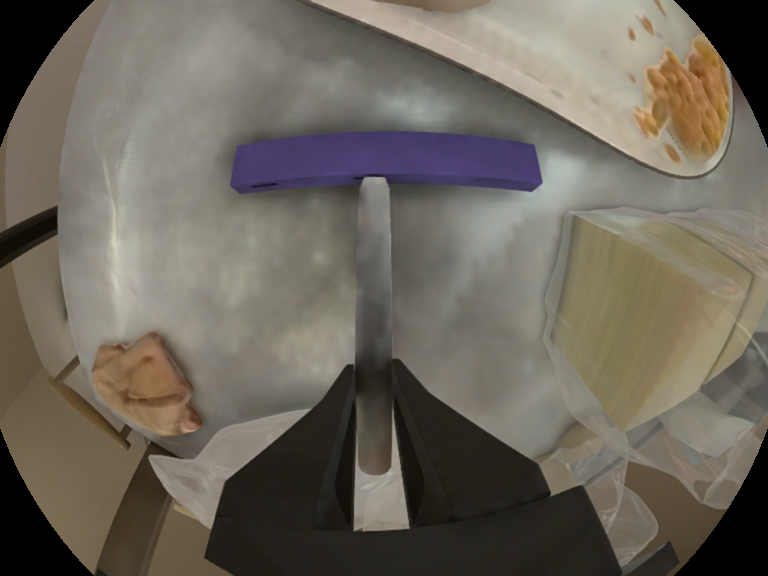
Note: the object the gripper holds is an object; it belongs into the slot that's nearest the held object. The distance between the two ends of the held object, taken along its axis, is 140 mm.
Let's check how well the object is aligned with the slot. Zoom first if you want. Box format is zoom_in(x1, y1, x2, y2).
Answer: zoom_in(310, 160, 440, 290)
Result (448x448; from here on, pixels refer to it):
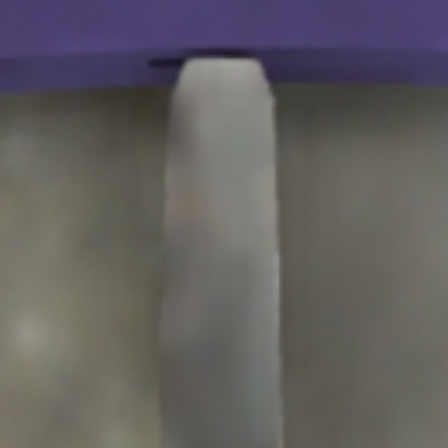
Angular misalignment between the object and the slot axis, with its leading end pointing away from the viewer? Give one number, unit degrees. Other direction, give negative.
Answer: -15
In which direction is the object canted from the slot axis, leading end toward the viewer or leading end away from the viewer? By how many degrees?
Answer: Toward, 15°
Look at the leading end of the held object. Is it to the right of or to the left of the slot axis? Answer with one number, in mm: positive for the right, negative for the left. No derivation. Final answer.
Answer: 2.1
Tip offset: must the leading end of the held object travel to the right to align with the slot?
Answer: No
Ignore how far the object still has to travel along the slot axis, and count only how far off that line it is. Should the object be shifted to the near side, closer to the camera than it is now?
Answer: No
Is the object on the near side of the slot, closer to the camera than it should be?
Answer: Yes
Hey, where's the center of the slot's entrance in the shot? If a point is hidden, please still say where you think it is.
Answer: (203, 61)
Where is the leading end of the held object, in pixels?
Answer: (222, 59)
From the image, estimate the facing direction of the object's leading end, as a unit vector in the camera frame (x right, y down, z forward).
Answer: [0.01, -0.98, -0.19]
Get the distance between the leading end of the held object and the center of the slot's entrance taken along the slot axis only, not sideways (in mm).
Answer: 1.4 mm
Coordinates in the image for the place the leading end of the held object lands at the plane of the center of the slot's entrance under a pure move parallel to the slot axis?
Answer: (222, 48)
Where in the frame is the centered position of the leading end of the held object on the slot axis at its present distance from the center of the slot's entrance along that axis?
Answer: (203, 72)
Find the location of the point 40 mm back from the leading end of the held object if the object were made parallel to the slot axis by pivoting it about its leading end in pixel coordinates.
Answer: (225, 434)
